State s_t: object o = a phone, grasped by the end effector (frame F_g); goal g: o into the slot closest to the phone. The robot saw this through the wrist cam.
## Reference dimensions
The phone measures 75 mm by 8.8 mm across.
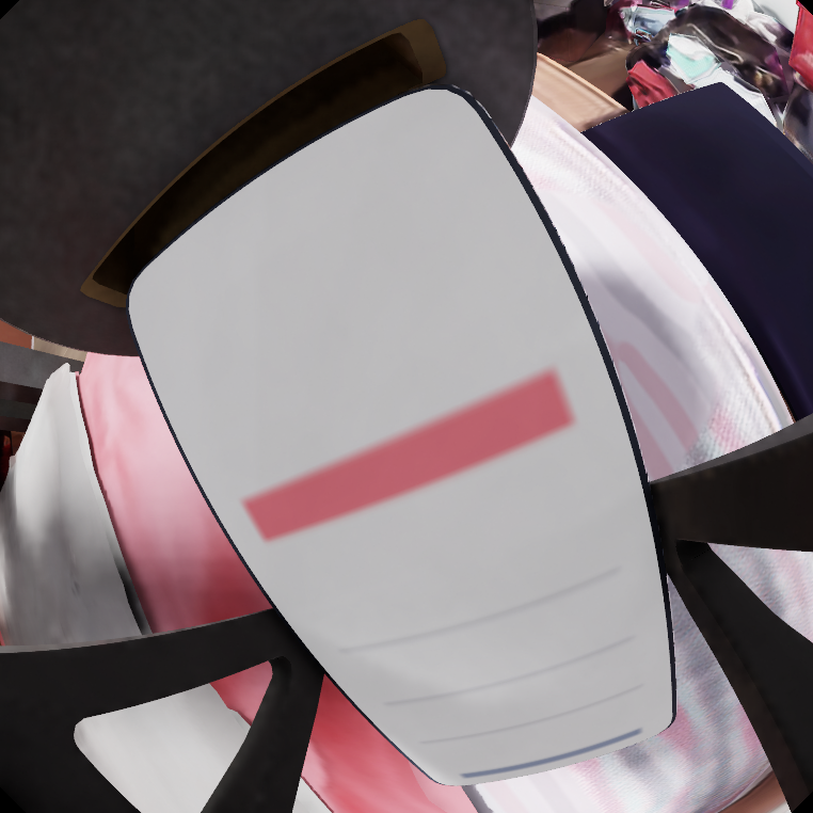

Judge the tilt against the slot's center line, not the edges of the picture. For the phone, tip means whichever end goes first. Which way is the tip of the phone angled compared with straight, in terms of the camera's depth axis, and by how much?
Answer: Toward the camera, 20°
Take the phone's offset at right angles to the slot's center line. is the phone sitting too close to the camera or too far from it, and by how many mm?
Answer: too close to the camera, 1 mm
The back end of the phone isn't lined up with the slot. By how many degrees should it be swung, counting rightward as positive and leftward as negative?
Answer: -7°
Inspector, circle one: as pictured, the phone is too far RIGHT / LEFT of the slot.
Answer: Right
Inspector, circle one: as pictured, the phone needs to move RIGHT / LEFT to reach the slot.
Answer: Left
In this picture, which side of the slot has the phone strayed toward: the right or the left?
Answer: It has strayed toward the right.
